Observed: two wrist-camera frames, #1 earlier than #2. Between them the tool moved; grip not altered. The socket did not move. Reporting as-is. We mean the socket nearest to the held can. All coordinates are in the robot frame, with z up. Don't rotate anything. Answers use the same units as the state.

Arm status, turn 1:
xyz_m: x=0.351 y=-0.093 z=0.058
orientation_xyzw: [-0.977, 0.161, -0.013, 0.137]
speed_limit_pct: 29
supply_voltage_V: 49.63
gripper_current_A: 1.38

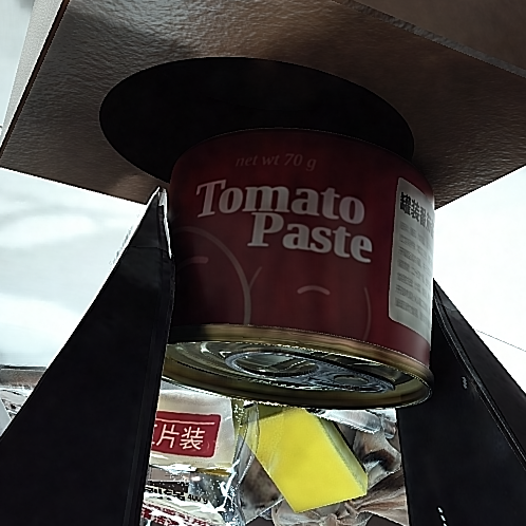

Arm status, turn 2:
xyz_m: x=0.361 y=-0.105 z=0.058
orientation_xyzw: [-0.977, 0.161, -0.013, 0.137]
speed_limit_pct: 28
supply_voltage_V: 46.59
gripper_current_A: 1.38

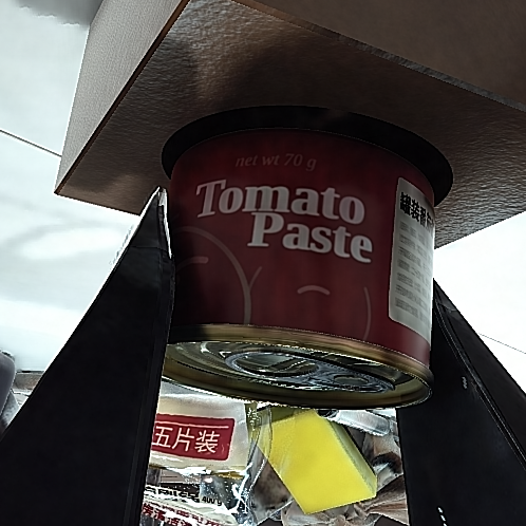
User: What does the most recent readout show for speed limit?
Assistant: 28%
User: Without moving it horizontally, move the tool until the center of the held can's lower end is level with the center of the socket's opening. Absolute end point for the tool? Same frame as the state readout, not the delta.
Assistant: x=0.361 y=-0.105 z=0.057
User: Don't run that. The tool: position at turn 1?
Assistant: x=0.351 y=-0.093 z=0.058
